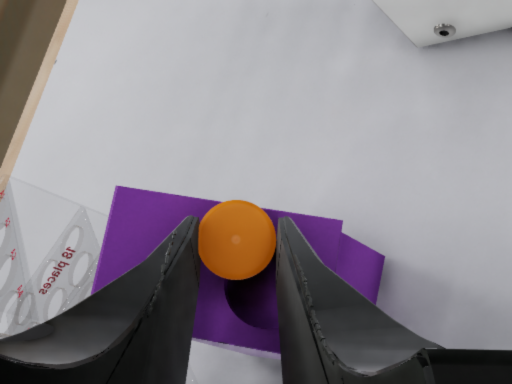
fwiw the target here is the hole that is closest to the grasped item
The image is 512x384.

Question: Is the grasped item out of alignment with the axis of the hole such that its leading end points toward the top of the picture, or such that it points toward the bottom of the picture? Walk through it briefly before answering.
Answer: Leading end at [237, 240]
10 mm back along its center line: [236, 239]
If it were straight, that would be at [233, 235]
The difference has a component of 3.9 px toward the bottom of the picture
At about 3.83 px/mm, that's 3.9 / 3.83 = 1.0 mm
Its back end leans asin(1.0 / 10) = 6° that way, so its leading end points toward the top of the picture
Answer: up
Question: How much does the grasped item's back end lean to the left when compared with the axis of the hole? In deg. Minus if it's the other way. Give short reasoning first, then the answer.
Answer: Leading end at [237, 240]
10 mm back along its center line: [236, 239]
If it were straight, that would be at [233, 235]
The difference has a component of 2.4 px to the right
At about 3.83 px/mm, that's 2.4 / 3.83 = 0.6 mm
Its back end leans asin(0.6 / 10) = 3° that way, so its leading end points to the left
Answer: -3
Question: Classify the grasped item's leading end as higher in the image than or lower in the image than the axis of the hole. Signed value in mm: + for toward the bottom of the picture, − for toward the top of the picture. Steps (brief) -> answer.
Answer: Leading end at [237, 240], hole at [267, 284]
Gap along the axis ≈ 2.2 mm
Pushed straight in, it lands at [238, 241]
Its miss has a component of 42.8 px toward the top of the picture
Scale that way ≈ 3.61 px/mm
Offset = 42.8 / 3.61 = 11.9 mm
Answer: -11.9
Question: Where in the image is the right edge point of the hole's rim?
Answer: [310, 284]
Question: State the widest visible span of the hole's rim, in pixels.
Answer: 88
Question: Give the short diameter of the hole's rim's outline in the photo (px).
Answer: 86
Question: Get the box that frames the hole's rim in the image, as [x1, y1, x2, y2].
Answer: [224, 241, 310, 328]
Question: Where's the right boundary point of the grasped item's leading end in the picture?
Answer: [276, 240]
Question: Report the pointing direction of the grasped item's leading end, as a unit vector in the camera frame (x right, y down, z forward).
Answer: [0.02, 0.12, 0.99]
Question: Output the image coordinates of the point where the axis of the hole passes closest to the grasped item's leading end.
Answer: [266, 283]
